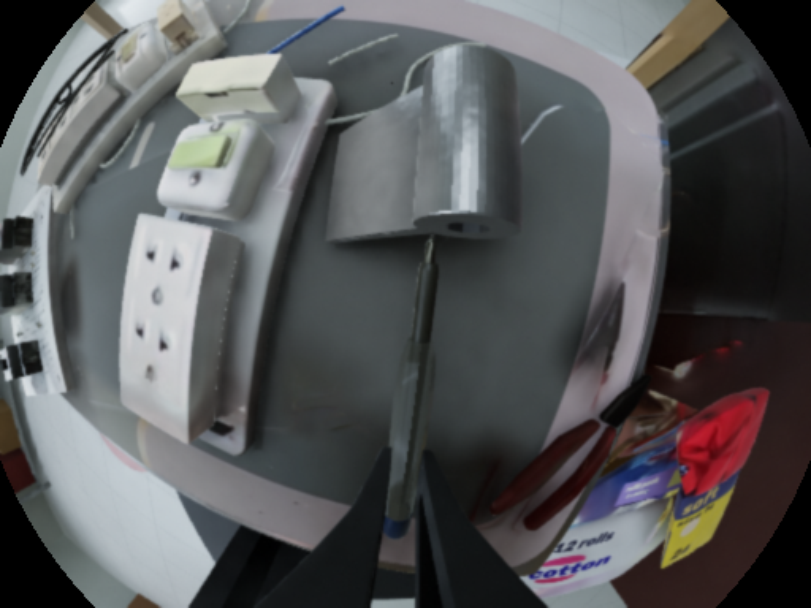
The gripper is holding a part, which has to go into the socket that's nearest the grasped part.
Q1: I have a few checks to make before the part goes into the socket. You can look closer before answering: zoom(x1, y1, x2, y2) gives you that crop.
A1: zoom(310, 150, 580, 420)
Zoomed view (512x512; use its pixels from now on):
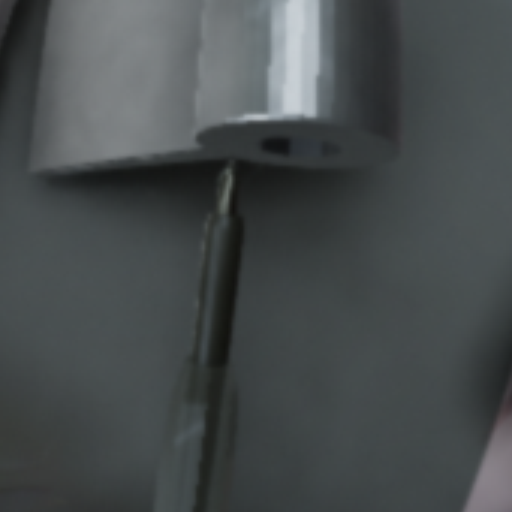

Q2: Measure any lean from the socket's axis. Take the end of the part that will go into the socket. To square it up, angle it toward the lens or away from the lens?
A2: Away from the lens

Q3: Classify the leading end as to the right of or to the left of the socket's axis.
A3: Left

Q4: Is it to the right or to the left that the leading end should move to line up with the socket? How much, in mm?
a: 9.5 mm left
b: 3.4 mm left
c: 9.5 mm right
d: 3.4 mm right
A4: c

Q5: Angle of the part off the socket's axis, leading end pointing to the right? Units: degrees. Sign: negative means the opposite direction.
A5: +2.6

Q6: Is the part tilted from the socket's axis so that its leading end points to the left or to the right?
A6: Right

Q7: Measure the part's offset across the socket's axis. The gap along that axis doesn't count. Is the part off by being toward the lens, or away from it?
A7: Toward the lens, 7.0 mm.

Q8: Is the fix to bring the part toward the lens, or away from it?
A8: Away from the lens, 7.0 mm.

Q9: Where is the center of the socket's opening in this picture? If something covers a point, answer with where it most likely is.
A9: (298, 147)

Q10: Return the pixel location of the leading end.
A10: (232, 157)

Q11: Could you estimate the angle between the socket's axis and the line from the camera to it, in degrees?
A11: 77.3

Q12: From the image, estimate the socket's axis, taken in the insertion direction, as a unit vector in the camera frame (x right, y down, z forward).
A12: [0.08, -1.00, -0.05]

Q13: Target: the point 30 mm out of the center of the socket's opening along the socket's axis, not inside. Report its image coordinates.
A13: (283, 344)

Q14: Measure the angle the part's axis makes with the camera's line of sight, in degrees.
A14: 89.8

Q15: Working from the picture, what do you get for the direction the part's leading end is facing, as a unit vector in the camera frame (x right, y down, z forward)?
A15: [0.10, -0.97, -0.24]

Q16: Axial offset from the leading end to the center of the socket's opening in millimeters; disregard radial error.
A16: 3.7 mm

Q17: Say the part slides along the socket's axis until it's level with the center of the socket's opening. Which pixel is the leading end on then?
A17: (234, 132)

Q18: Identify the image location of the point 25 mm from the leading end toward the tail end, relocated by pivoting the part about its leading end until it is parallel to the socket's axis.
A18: (218, 336)
